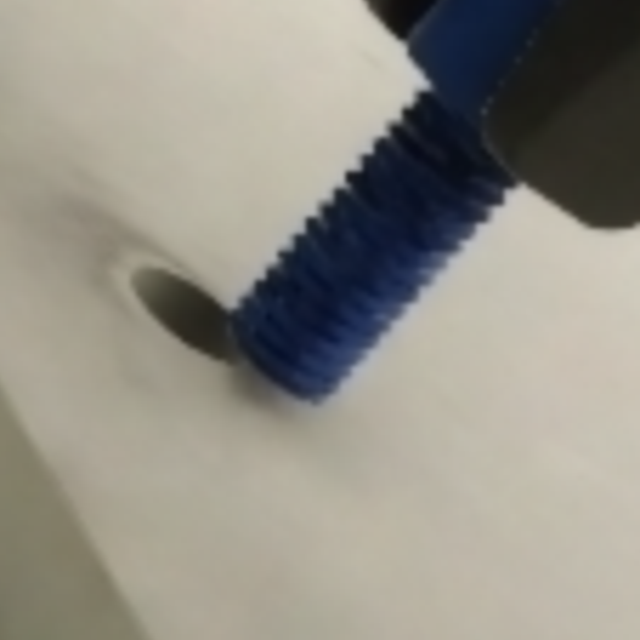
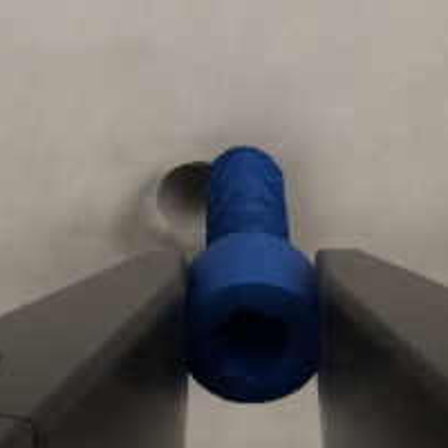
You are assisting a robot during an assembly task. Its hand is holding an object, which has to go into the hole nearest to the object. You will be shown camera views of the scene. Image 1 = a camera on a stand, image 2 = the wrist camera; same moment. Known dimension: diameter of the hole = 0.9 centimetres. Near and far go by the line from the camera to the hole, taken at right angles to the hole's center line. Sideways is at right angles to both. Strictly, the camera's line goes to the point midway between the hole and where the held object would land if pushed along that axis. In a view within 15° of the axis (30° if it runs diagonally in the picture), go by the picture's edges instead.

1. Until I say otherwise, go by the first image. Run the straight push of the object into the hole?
No. Tilt the object's rear end 2.3 degrees to the left and 3.1 degrees nearer to the camera, pivoting on its leading end. Shift the object 5.7 mm to the left and 1.6 mm further from the camera. Then slide it straight in.
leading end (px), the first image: (274, 359)
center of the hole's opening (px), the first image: (192, 312)
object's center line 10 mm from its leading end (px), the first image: (378, 239)
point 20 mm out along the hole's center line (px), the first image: (383, 63)
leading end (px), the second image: (244, 180)
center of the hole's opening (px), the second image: (198, 198)
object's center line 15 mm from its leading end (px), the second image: (248, 259)
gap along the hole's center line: 1.5 mm
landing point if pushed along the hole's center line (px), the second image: (244, 172)
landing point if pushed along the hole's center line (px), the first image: (260, 377)
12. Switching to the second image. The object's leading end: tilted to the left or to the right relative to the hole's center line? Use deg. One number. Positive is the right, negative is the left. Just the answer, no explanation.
0.7
